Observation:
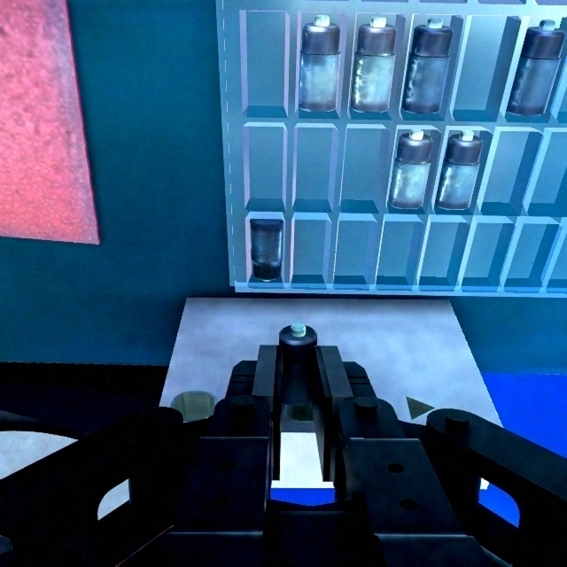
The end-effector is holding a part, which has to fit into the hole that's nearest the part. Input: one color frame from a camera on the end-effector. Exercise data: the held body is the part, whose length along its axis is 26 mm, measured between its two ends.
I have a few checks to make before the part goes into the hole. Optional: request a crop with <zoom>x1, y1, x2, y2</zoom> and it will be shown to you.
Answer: <zoom>220, 300, 390, 470</zoom>
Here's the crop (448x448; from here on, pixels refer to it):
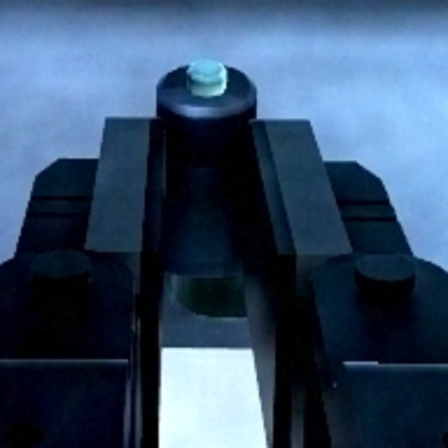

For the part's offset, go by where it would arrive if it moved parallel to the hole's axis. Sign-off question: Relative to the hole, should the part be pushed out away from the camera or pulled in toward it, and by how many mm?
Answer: Out away from the camera, 1.7 mm

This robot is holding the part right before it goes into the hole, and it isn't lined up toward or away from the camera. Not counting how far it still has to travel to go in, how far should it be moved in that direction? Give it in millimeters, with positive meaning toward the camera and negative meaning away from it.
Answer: -1.7 mm

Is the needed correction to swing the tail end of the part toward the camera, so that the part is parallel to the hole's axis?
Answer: yes
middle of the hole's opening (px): (226, 280)
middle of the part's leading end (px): (202, 251)
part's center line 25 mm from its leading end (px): (206, 78)
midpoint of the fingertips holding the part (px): (206, 224)
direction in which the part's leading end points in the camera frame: [-0.01, 0.87, 0.49]
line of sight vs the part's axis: 49 degrees
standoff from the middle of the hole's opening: 6.7 mm
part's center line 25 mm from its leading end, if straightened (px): (207, 92)
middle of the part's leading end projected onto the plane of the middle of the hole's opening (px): (201, 289)
